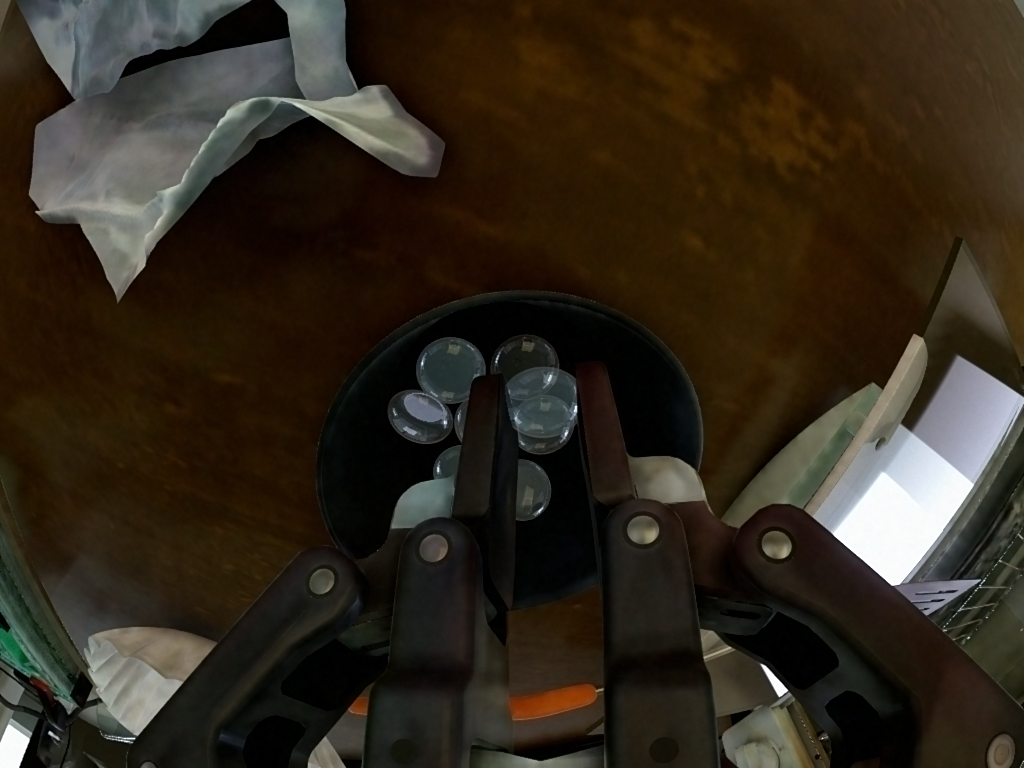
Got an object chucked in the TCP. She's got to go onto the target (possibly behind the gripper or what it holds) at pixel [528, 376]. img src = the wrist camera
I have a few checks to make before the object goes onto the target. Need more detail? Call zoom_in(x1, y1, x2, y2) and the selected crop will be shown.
zoom_in(450, 300, 620, 470)
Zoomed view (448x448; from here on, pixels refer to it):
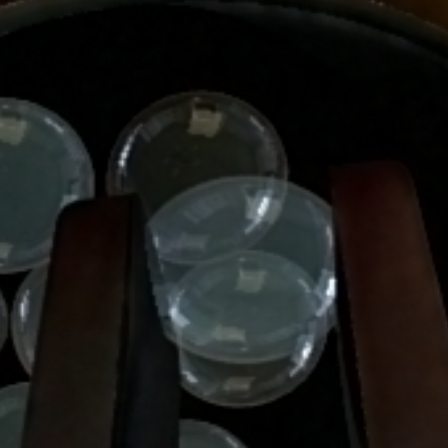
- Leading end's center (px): (244, 245)
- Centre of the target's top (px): (205, 201)
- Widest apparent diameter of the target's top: 113 px
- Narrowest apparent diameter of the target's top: 102 px
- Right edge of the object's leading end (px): (344, 223)
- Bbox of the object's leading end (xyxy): [142, 164, 346, 318]
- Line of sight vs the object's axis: 41.4°
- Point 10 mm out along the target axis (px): (220, 244)
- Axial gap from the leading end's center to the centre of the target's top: 16.0 mm
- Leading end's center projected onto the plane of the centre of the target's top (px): (217, 176)
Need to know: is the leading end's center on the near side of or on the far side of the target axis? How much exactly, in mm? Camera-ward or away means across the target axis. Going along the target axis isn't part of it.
2.2 mm to the near side
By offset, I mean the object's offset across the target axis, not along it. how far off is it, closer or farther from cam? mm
closer, 2.2 mm
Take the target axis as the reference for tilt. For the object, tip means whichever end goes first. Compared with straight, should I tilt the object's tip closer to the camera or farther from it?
Farther from the camera.
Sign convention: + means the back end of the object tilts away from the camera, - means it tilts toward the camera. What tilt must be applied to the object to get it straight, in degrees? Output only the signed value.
-12.2
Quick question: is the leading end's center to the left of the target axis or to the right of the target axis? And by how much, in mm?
2.0 mm right
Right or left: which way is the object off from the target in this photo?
It's off to the right.
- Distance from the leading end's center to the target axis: 2.9 mm
